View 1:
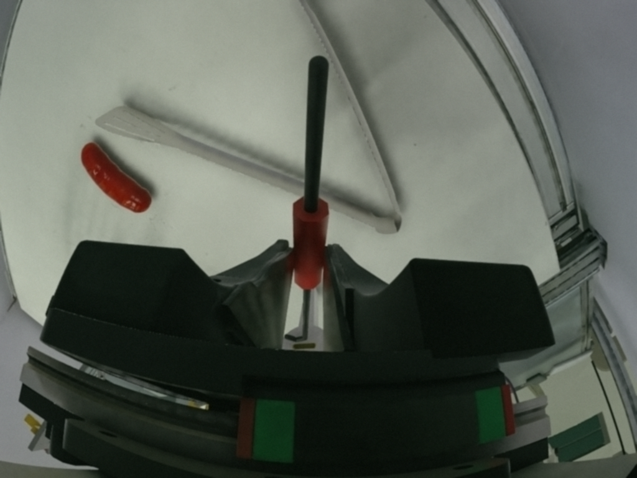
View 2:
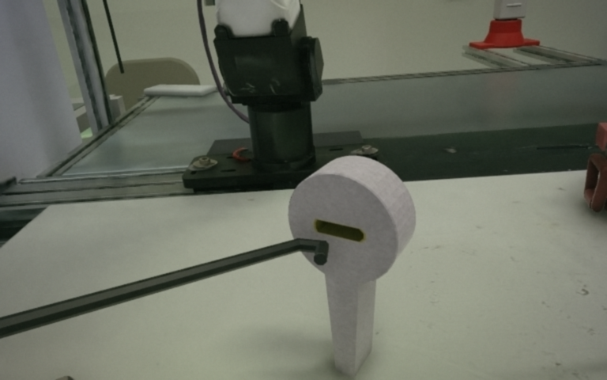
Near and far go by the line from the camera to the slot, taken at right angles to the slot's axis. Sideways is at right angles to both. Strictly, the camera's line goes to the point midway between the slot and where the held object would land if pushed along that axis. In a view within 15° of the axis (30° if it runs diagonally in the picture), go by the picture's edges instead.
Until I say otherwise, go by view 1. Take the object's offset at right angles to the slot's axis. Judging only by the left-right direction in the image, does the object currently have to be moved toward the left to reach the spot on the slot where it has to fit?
No
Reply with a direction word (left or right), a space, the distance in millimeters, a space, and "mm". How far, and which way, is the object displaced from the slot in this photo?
left 3.5 mm
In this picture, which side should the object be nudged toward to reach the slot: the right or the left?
It should be nudged toward the right.
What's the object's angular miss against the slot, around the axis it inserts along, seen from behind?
5 degrees counterclockwise
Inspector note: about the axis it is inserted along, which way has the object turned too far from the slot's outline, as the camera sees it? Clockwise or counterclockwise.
counterclockwise
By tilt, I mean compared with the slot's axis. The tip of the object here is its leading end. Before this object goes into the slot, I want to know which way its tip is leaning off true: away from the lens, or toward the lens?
Away from the lens
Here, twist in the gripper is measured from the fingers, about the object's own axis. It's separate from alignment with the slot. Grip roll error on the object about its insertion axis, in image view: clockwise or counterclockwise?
counterclockwise
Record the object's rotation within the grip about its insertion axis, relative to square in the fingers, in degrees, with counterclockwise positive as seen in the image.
+5°
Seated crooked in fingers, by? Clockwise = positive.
-5°
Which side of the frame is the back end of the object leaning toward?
Right
